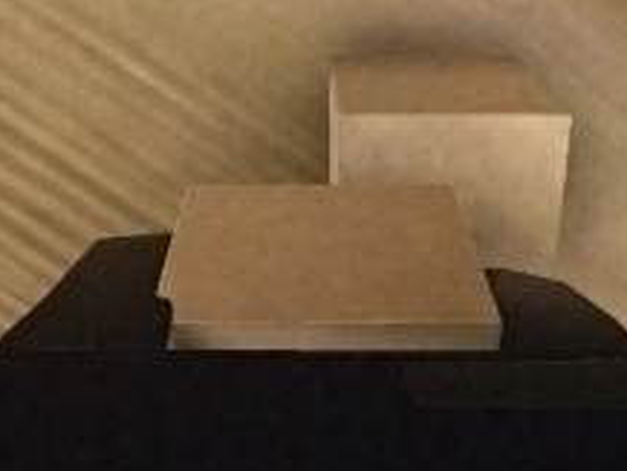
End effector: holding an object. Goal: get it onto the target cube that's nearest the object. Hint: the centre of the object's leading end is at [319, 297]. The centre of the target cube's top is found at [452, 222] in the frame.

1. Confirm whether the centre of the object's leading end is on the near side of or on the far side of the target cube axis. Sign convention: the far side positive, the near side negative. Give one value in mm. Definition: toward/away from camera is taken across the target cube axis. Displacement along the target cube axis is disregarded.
0.3
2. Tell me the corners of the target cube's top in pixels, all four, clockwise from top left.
[336, 113], [573, 114], [549, 317], [337, 323]
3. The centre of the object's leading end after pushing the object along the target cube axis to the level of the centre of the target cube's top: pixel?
[316, 252]
